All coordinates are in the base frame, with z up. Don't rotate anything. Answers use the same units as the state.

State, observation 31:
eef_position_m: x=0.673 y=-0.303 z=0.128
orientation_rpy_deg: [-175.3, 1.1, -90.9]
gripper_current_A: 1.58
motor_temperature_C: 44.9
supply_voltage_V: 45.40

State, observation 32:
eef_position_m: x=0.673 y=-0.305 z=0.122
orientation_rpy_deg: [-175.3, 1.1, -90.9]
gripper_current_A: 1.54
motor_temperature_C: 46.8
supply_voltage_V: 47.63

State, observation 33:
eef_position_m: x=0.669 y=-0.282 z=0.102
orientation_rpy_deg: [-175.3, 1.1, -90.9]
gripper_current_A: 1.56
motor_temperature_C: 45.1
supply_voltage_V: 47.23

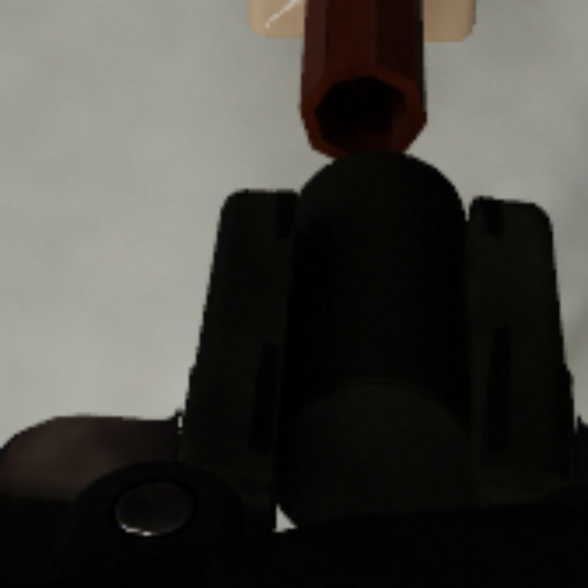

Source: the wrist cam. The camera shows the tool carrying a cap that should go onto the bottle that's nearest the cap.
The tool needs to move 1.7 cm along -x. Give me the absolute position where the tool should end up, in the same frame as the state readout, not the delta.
x=0.652 y=-0.282 z=0.102
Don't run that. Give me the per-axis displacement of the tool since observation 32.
x=-0.004 y=0.023 z=-0.020
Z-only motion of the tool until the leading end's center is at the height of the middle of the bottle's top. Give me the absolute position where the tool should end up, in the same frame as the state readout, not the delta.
x=0.669 y=-0.282 z=0.091
